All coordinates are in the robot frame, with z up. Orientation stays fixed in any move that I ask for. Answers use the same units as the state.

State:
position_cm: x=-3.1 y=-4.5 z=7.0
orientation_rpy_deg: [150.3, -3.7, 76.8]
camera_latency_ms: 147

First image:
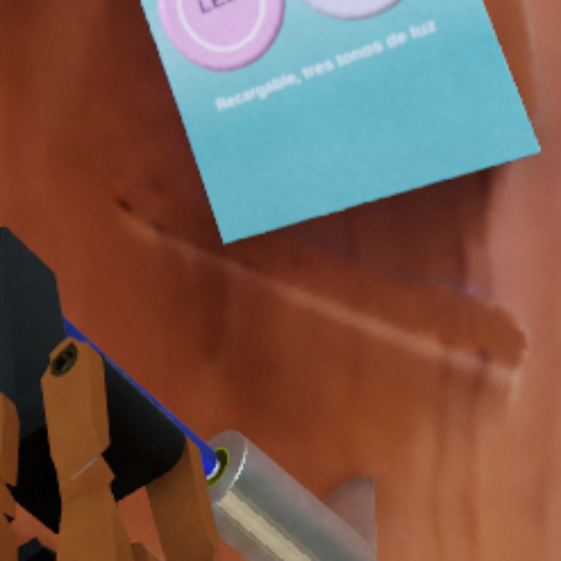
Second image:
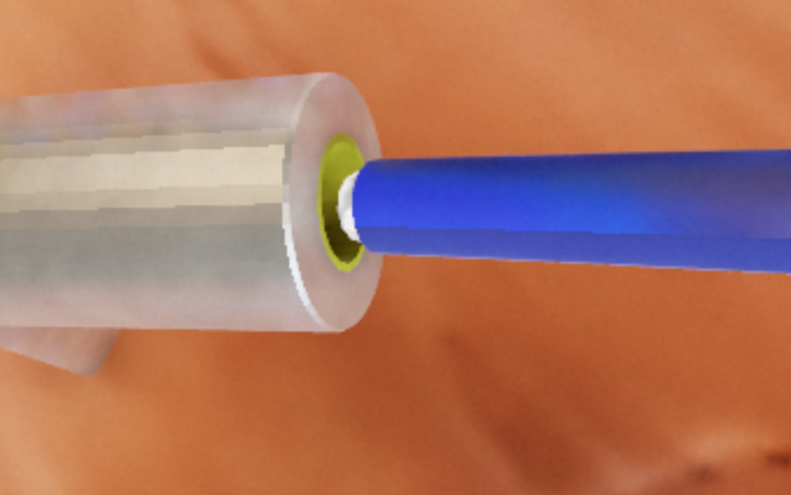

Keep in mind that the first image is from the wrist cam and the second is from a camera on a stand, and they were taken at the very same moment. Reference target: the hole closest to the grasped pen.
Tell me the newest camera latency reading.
147 ms
